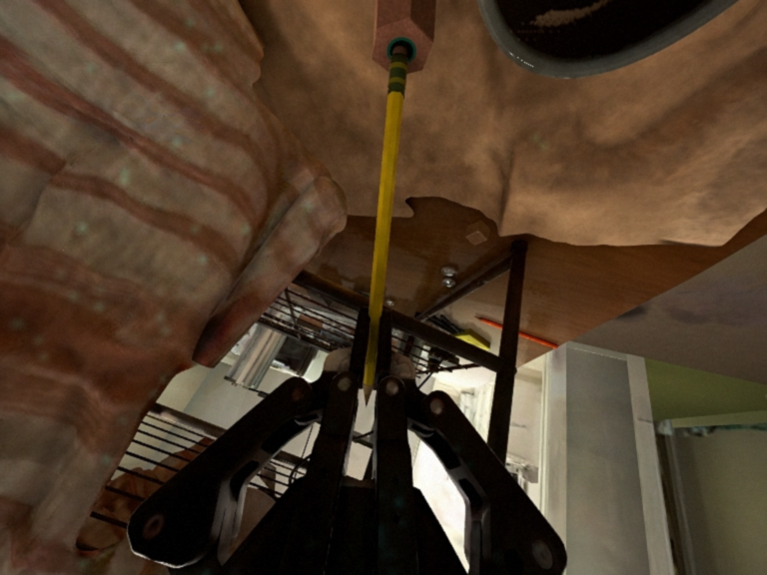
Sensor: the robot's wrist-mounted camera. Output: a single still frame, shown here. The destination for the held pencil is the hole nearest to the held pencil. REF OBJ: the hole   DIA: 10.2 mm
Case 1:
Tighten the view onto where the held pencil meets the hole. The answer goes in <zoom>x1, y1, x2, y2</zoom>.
<zoom>330, 0, 450, 120</zoom>
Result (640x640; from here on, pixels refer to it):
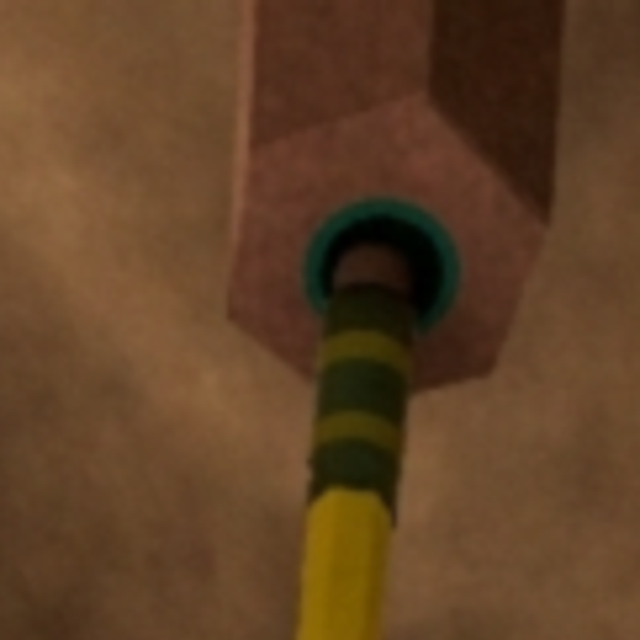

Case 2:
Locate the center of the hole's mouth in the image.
[381, 276]

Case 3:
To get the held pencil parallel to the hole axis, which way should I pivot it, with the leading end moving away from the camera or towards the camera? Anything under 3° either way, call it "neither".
Away

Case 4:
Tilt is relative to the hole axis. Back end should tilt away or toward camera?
toward

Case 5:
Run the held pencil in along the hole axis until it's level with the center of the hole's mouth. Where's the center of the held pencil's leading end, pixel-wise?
[374, 259]

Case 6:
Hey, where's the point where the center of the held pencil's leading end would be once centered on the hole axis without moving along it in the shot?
[380, 281]

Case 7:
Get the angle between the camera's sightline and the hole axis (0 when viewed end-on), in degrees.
48

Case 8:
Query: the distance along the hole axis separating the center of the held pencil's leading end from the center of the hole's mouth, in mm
0

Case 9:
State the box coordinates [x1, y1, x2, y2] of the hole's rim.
[318, 215, 444, 332]

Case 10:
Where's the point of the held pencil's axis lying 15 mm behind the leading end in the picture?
[354, 477]

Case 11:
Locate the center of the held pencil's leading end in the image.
[374, 264]

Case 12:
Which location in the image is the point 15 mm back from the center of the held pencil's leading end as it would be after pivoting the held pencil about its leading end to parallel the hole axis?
[363, 457]

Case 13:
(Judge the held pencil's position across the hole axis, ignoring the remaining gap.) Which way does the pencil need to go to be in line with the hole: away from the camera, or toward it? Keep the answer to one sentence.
It needs to go away from the camera.

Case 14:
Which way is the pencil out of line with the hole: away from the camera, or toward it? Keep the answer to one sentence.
It is out of line toward the camera.
